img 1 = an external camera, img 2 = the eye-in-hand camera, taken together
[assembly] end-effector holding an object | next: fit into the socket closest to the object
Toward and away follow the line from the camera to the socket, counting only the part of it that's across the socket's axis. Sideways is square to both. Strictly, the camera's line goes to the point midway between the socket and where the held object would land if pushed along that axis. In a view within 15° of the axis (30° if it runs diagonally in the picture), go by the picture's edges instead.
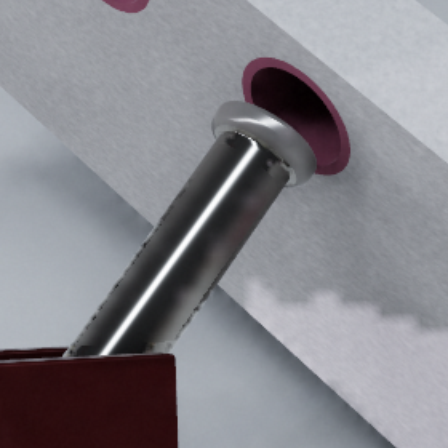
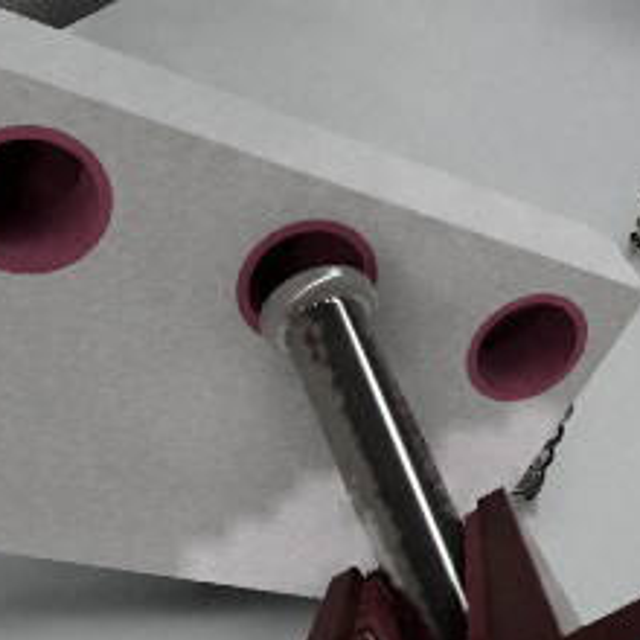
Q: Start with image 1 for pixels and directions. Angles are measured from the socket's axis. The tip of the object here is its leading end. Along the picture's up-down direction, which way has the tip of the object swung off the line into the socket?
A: Upward

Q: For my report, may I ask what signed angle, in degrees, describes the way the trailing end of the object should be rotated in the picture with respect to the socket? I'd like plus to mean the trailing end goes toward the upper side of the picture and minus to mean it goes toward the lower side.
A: +14°

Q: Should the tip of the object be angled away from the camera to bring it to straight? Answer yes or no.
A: yes

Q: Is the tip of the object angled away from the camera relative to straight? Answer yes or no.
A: no
